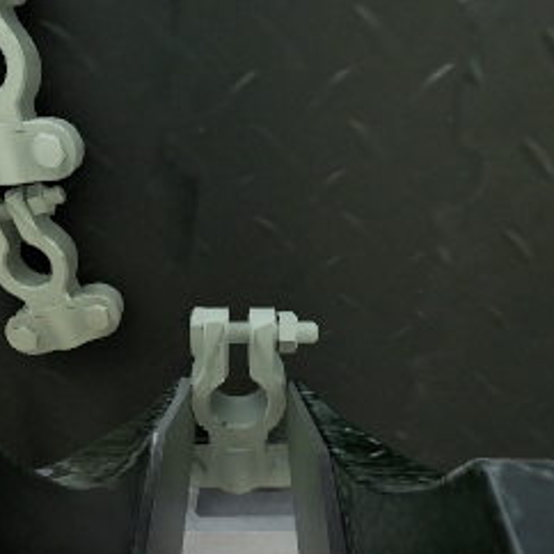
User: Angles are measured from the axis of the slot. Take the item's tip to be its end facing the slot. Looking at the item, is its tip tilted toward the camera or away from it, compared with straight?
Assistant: toward
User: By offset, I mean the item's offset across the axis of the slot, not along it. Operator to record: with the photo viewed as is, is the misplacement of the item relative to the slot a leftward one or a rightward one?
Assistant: Leftward
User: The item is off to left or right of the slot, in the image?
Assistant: Left
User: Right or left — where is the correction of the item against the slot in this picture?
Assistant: Right
